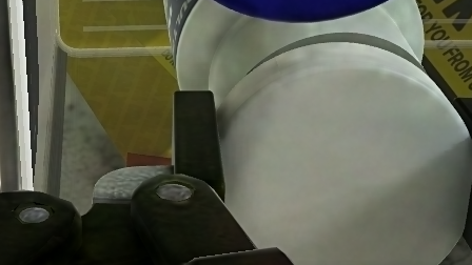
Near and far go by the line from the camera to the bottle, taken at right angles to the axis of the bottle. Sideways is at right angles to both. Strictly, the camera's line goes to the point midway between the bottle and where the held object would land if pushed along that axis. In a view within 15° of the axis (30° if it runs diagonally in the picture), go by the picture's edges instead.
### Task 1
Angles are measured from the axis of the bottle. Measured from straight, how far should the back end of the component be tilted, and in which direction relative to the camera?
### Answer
12°, away from the camera
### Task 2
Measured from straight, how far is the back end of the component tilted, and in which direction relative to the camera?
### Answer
12°, toward the camera
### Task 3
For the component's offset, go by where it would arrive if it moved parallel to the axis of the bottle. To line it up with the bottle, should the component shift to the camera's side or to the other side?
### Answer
the camera's side
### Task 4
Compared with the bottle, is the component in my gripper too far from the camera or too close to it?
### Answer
It's too far from the camera.
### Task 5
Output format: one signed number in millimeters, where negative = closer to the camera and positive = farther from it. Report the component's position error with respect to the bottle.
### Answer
2.3
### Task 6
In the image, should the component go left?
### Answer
No
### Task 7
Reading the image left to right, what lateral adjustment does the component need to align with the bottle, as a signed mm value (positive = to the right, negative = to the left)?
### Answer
+2.0 mm
